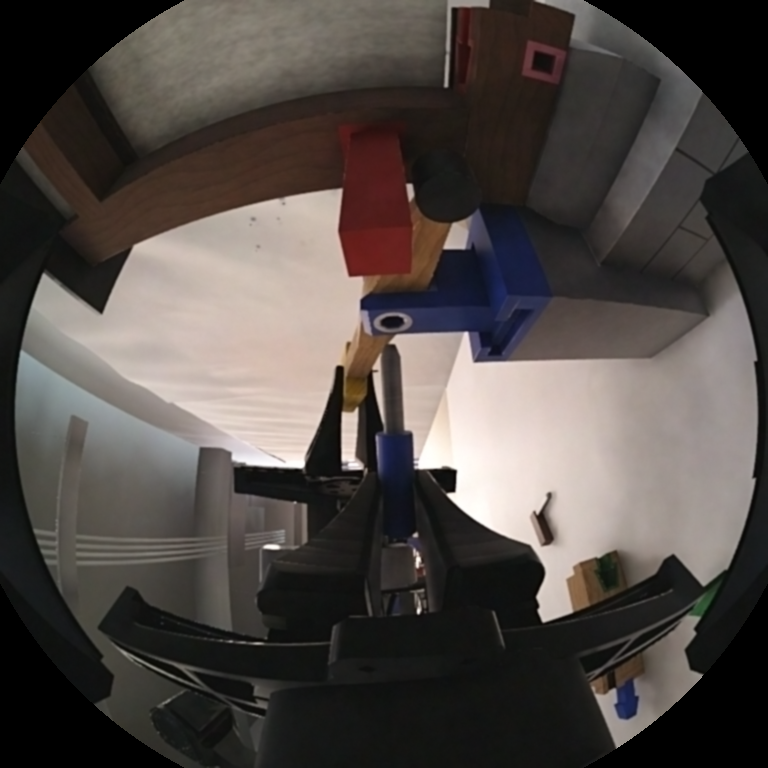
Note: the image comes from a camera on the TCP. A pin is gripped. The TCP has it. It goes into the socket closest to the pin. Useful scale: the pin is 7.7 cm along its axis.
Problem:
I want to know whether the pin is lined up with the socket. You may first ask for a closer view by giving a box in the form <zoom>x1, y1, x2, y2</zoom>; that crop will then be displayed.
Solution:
<zoom>310, 280, 460, 430</zoom>
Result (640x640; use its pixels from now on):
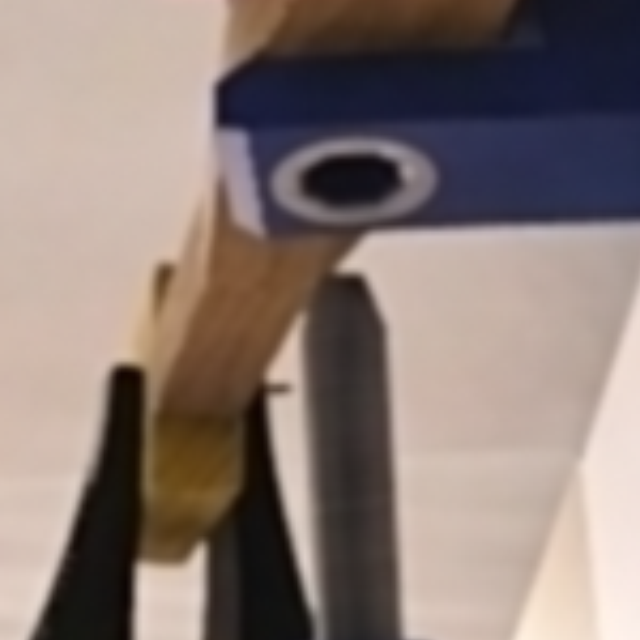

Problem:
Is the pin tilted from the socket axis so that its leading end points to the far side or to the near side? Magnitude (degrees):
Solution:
19° to the near side

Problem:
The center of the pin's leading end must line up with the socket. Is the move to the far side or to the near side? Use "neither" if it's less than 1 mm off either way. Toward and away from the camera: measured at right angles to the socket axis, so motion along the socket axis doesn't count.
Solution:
Near side

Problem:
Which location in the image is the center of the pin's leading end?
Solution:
(340, 274)

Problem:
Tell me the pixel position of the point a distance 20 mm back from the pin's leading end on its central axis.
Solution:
(352, 495)

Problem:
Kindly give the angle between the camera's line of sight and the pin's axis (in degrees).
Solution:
83

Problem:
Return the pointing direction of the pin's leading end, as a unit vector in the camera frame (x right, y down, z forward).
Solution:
[-0.05, -1.00, 0.00]

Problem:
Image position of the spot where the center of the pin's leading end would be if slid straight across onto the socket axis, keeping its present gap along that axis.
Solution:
(358, 260)

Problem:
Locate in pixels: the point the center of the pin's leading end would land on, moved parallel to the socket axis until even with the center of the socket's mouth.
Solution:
(335, 197)

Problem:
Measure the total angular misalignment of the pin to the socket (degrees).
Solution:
19
